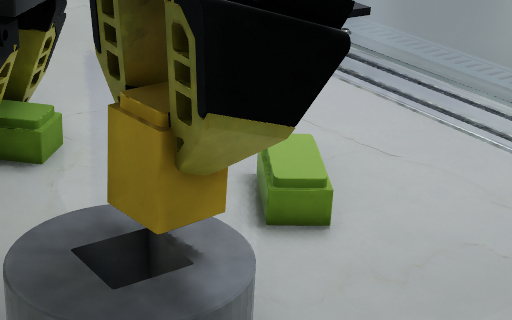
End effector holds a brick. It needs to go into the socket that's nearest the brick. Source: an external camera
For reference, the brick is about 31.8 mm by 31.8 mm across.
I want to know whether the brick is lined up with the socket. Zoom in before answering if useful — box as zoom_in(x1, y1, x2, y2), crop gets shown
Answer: zoom_in(0, 30, 290, 320)
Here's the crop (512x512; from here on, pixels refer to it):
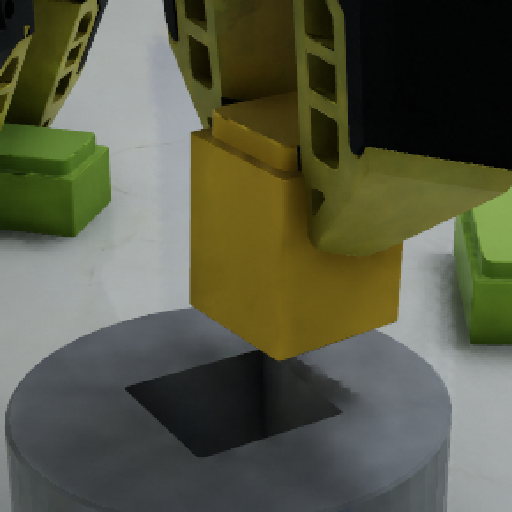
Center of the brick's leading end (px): [293, 312]
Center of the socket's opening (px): [232, 400]
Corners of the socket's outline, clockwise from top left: [122, 387], [261, 348], [344, 413], [199, 459]
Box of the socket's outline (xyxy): [122, 348, 344, 459]
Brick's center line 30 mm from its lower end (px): [298, 179]
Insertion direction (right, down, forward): [-0.05, 0.92, 0.39]
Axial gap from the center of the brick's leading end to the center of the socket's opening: 15.4 mm
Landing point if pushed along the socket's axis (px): [293, 377]
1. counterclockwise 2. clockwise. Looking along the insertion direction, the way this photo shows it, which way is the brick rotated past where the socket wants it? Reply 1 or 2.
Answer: 1
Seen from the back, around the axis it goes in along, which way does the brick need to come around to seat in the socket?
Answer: Clockwise
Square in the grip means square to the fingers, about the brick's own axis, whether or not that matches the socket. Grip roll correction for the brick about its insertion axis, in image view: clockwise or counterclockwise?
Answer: clockwise
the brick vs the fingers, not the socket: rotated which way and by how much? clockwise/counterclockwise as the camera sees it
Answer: counterclockwise, 10°
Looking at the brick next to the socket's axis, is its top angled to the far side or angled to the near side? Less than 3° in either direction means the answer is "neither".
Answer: neither
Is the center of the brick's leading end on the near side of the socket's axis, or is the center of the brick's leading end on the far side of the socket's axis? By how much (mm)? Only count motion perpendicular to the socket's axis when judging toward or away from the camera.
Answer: Far side, 9.4 mm
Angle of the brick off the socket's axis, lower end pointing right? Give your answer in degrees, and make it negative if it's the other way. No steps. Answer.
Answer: -1
